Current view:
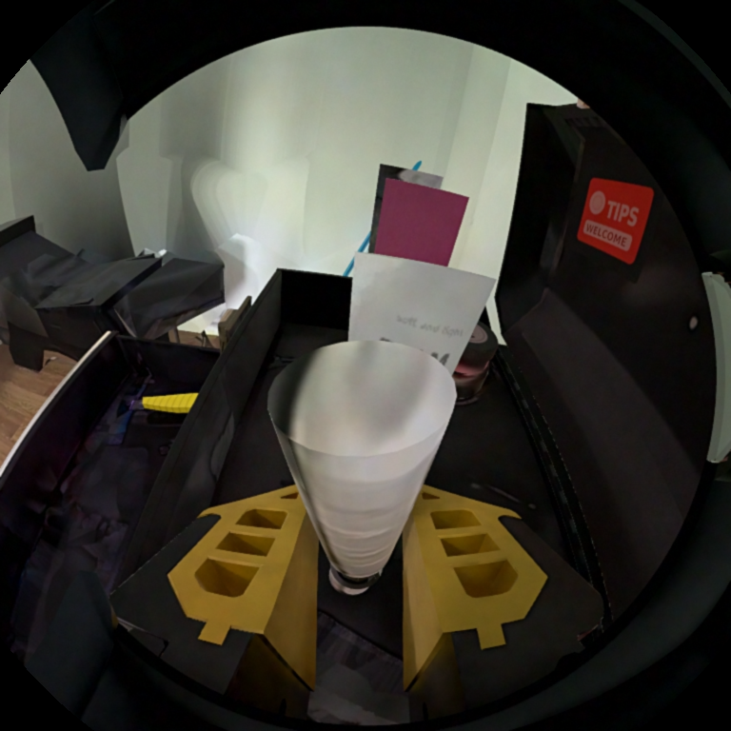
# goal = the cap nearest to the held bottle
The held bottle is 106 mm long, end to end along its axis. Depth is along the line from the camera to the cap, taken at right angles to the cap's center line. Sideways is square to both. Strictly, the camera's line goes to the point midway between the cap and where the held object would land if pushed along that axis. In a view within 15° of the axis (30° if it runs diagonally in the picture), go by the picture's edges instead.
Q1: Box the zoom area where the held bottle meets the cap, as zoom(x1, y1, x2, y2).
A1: zoom(320, 530, 420, 630)
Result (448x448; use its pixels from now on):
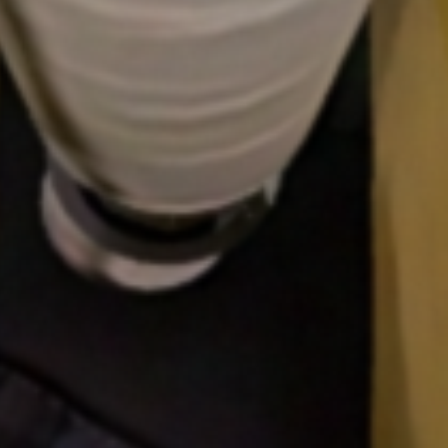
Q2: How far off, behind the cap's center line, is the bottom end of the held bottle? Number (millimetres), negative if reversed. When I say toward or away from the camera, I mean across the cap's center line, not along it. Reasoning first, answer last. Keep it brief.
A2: Bottom at (169, 151), cap at (164, 157)
Gap along the axis ≈ 3.6 mm
Pushed straight in, it lands at (164, 159)
Its miss has a component of 1.9 px toward the viewer
Scale that way ≈ 9.11 px/mm
Offset = 1.9 / 9.11 = 0.2 mm
Answer: -0.2
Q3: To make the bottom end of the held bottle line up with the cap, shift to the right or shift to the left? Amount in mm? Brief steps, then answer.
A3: Bottom at (169, 151), cap at (164, 157)
Gap along the axis ≈ 3.6 mm
Pushed straight in, it lands at (164, 159)
Its miss has a component of 1.1 px to the right
Scale that way ≈ 9.92 px/mm
Offset = 1.1 / 9.92 = 0.1 mm
Answer: left, 0.1 mm
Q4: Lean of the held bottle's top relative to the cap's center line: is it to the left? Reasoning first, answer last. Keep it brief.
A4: Bottom at (169, 151)
30 mm back along its center line: (172, 56)
If it were straight, that would be at (220, 58)
The difference has a component of 43.7 px to the left
At about 12.44 px/mm, that's 43.7 / 12.44 = 3.5 mm
Its top leans asin(3.5 / 30) = 7° that way, so its bottom points to the right
Answer: yes
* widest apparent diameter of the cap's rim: 188 px
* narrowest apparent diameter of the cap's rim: 166 px
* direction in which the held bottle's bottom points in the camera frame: [-0.03, 0.78, 0.62]
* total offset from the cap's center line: 0.2 mm
